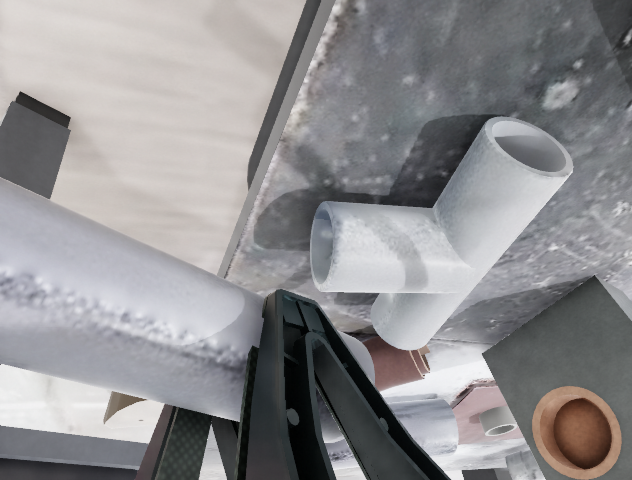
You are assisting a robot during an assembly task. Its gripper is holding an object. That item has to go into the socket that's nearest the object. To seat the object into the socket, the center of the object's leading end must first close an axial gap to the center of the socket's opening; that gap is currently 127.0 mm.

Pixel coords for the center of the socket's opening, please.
x=573, y=431
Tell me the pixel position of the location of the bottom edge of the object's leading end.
x=322, y=442
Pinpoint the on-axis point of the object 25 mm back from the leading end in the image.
x=259, y=360
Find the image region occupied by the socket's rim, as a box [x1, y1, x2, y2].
[539, 394, 611, 469]
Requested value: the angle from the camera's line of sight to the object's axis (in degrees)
45
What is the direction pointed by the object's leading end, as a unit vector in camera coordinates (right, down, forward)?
[0.70, 0.42, 0.58]
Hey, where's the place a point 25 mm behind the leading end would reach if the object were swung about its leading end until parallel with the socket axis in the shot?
x=251, y=372
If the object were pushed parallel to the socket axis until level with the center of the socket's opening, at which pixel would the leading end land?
x=573, y=430
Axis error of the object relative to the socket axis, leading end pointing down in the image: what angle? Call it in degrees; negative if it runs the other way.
6
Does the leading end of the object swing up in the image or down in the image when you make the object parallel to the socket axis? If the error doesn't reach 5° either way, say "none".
Up
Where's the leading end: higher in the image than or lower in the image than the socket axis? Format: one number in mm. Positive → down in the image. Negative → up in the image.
-0.3
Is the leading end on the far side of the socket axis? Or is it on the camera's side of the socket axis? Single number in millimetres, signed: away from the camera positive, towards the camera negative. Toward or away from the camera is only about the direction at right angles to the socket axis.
0.2
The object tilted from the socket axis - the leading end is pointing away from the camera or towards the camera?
Away
